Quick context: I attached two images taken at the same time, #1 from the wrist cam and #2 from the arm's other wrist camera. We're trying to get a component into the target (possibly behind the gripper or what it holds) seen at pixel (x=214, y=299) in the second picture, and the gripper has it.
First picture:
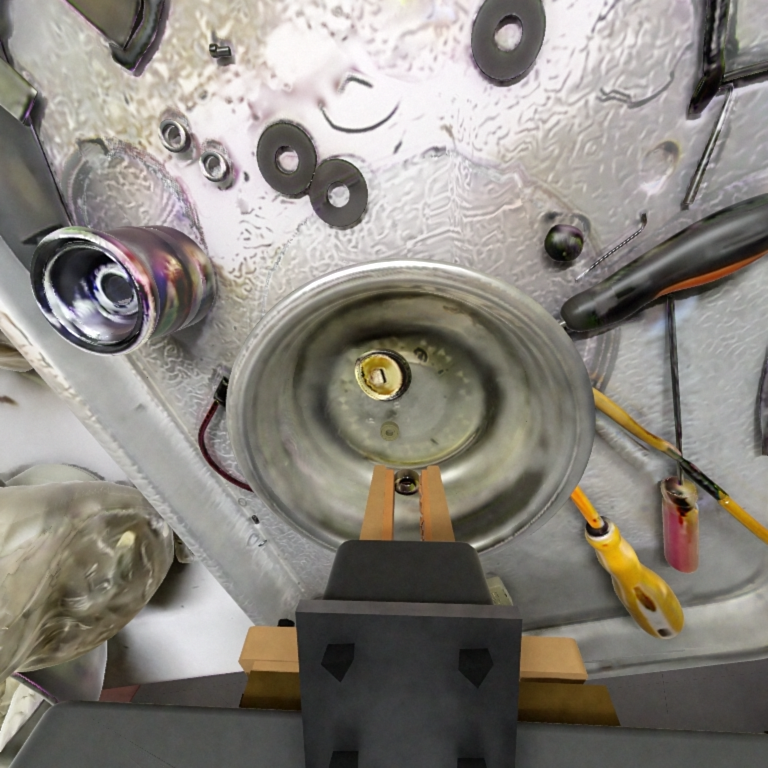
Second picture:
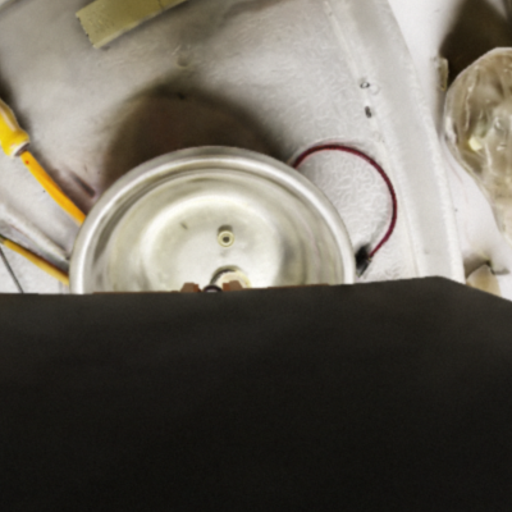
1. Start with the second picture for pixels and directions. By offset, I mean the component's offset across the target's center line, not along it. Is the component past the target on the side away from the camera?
No
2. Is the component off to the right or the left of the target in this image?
The left
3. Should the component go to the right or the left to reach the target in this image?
The right
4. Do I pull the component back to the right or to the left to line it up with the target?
right
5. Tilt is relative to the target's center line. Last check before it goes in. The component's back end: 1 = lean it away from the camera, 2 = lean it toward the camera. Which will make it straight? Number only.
1
